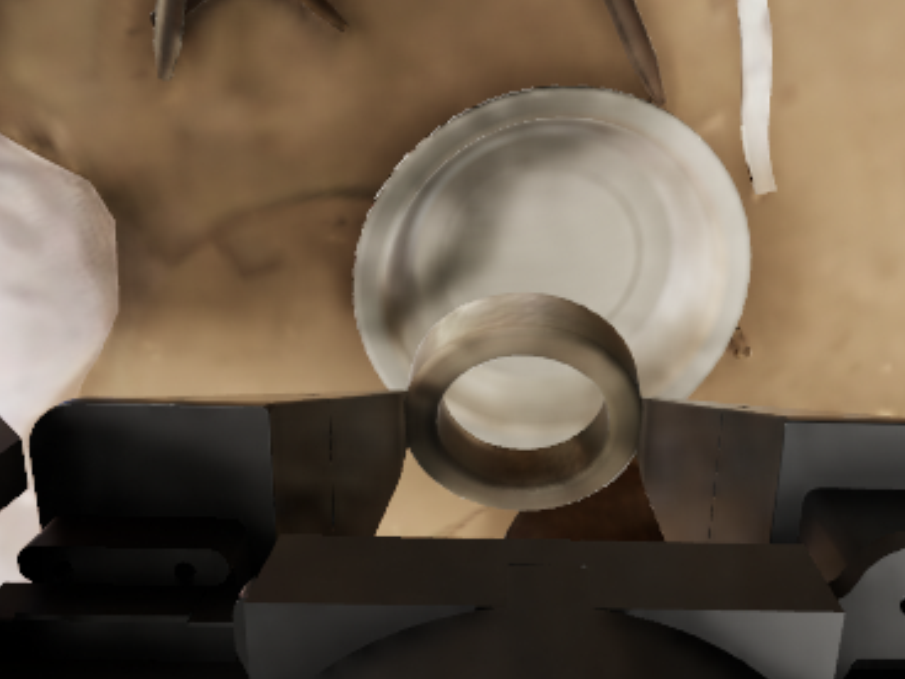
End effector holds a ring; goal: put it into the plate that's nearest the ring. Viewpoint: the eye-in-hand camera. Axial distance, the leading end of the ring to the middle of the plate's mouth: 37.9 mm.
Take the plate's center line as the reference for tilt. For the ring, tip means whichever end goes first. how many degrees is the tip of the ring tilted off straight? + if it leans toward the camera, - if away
+4°
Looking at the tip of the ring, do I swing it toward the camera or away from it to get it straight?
Away
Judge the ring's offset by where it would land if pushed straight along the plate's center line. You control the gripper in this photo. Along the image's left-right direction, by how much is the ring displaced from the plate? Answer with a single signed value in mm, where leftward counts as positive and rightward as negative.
+15.9 mm
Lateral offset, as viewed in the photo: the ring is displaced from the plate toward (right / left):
Left
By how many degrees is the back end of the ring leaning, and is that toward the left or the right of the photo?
11°, toward the left.
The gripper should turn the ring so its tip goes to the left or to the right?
So the tip goes to the left.
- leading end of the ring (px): (524, 386)
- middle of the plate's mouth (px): (560, 292)
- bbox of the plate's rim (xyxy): [368, 102, 738, 447]
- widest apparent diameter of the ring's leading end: 226 px
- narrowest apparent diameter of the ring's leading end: 177 px
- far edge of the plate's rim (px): (611, 435)
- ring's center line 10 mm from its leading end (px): (523, 416)
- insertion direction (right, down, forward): [-0.18, -0.44, 0.88]
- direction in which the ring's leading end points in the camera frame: [-0.02, -0.55, 0.83]
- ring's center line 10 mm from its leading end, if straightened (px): (531, 411)
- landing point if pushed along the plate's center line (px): (501, 310)
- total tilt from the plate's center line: 12°
